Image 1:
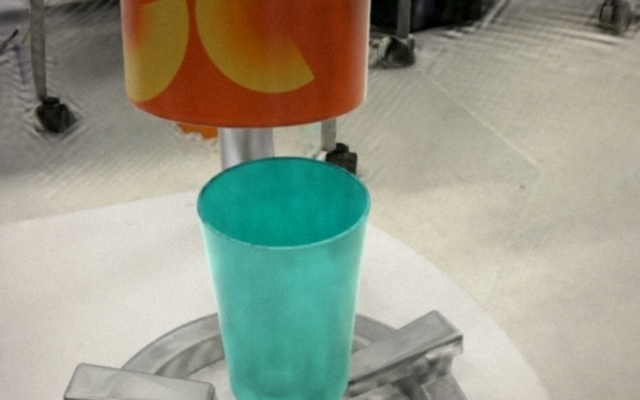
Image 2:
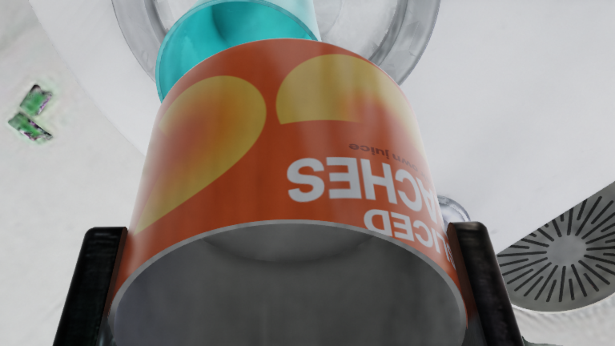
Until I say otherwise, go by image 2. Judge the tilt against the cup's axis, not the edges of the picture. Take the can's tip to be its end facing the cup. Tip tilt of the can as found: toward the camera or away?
As found, the tip is tilted 9° toward the camera.

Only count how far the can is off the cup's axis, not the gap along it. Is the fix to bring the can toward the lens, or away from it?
Toward the lens, 3.7 mm.

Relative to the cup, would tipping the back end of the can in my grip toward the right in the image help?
No

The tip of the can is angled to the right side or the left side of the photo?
It is angled to the left side.

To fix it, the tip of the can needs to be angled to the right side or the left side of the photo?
It needs to be angled to the right side.

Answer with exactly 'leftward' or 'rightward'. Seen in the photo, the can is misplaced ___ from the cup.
rightward
